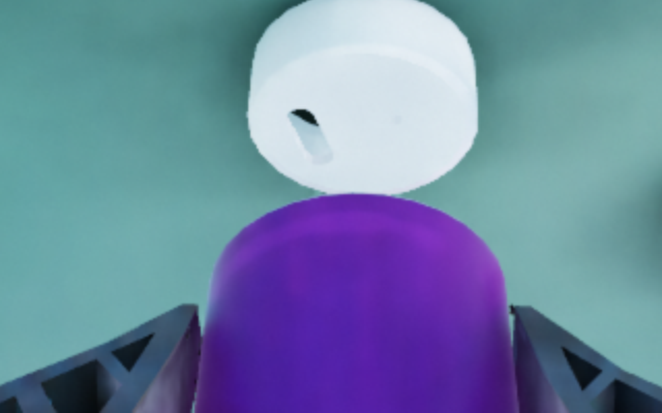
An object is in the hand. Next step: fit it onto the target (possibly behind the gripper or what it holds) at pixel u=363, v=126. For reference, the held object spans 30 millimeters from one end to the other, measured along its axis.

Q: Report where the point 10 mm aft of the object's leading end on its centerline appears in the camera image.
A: (356, 385)
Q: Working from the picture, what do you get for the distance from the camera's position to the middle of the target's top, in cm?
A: 13.5 cm
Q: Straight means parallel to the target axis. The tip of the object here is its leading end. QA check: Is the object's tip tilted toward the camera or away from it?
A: The tip is tilted 5° away from the camera.
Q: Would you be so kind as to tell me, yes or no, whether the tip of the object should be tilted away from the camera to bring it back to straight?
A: No
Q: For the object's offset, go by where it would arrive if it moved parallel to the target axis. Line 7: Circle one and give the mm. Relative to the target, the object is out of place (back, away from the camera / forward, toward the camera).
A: Back, away from the camera, 4.1 mm
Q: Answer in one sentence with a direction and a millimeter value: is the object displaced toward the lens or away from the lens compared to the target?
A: It is displaced 4.1 mm away from the lens.
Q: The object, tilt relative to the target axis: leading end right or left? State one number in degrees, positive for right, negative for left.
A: 0
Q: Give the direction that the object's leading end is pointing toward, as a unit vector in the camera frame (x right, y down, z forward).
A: [0.01, -0.61, 0.79]
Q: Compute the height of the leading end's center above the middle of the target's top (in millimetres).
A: 17.1
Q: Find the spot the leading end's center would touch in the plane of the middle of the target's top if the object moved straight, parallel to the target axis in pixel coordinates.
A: (358, 154)
